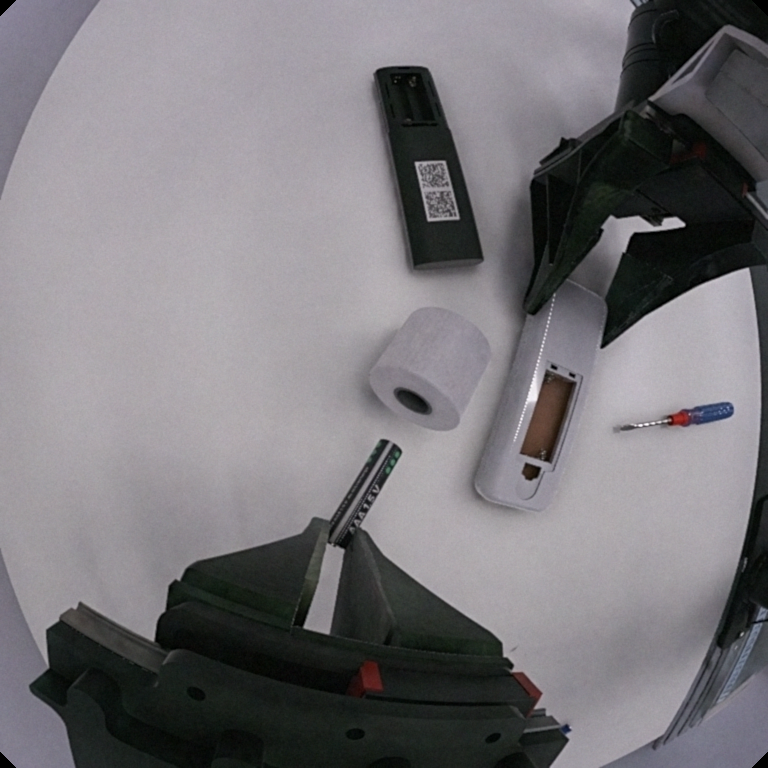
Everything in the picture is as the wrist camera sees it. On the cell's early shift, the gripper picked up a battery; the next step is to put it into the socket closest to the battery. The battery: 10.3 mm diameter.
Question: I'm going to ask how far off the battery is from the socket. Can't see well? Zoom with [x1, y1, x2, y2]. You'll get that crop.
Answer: [270, 340, 490, 560]
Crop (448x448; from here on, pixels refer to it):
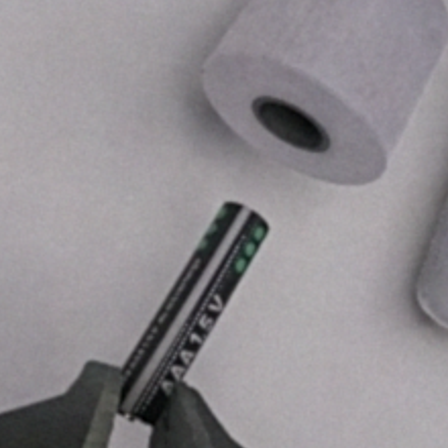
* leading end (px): (247,214)
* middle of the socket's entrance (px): (290,125)
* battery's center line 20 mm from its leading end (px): (194,303)
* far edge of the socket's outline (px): (282,138)
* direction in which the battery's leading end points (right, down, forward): [0.48, -0.74, 0.46]
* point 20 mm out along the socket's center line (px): (237,210)
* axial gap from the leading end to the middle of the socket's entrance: 18.1 mm
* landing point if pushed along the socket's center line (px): (292,139)
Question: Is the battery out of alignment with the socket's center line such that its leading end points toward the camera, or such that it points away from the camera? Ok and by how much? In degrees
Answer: 3° away
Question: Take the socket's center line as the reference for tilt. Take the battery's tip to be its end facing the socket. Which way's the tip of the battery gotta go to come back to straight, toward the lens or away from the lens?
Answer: Toward
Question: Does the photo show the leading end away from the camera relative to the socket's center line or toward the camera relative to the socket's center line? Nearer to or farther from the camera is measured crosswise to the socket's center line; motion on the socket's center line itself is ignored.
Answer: away
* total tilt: 3°
